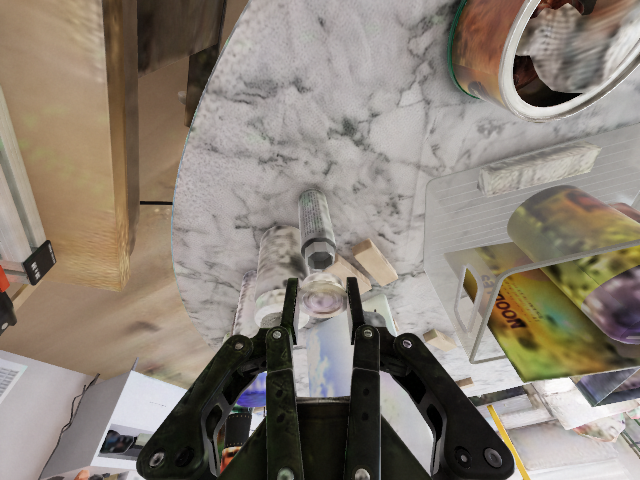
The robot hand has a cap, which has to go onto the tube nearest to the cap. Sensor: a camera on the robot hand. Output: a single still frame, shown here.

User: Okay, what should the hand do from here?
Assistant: Swing the cap's tail end 7 degrees right and 4 degrees farther from the camera, pivoting on its leading end. Move the cap 1.6 mm farther from the camera. Then guide it straight on.
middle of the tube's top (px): (320, 260)
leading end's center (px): (322, 286)
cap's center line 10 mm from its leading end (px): (322, 298)
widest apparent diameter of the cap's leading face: 42 px
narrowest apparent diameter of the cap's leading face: 28 px
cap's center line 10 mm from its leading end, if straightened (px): (324, 298)
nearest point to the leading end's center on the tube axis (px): (323, 287)
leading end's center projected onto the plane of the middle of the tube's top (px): (319, 259)
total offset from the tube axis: 1.7 mm
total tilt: 8 degrees
